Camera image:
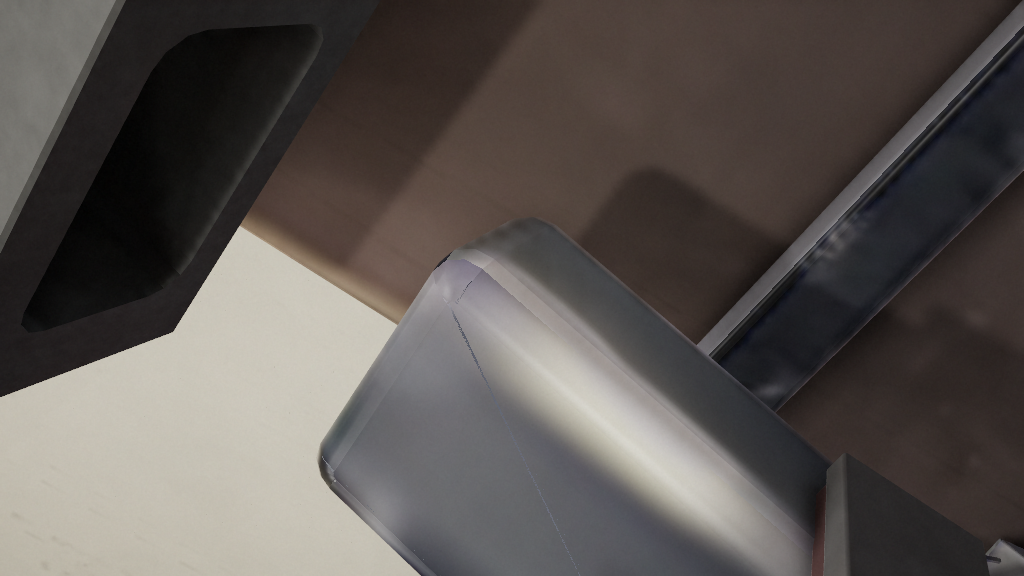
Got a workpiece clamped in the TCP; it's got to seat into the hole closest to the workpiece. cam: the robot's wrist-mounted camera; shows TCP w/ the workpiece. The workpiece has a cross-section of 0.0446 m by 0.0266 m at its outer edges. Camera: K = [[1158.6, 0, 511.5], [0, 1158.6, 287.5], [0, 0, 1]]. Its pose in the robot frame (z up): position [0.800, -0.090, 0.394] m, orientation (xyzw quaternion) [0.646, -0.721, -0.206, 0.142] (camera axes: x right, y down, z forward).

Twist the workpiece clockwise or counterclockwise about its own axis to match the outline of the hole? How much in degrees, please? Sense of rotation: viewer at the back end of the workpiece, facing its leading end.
Clockwise, 3°
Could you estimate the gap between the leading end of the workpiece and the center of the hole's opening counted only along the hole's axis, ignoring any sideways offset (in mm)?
27.0 mm
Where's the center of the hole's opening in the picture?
(174, 180)
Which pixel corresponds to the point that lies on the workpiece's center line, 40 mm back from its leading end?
(631, 530)
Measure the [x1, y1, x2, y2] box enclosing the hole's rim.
[7, 22, 337, 342]
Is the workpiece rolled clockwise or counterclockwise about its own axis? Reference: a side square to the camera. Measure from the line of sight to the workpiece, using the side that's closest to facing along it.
Counterclockwise
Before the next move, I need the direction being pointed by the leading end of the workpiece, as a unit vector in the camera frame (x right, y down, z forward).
[-0.74, -0.65, 0.17]
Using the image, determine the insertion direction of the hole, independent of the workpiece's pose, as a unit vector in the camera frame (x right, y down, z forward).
[-0.70, -0.69, 0.18]
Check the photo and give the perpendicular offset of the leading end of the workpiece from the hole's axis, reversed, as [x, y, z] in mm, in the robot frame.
[14.6, 3.8, 25.6]
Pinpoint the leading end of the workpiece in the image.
(412, 332)
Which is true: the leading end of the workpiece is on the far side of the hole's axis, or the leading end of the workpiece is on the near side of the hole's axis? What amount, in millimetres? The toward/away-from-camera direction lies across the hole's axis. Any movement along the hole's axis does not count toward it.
Far side, 28.5 mm
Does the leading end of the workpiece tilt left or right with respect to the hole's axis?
Left
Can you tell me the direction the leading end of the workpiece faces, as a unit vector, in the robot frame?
[0.58, 0.70, -0.42]
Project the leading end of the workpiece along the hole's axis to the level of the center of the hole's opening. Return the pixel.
(283, 200)
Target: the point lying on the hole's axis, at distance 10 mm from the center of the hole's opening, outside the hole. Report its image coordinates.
(230, 238)
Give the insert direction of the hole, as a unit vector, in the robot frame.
[0.61, 0.66, -0.44]
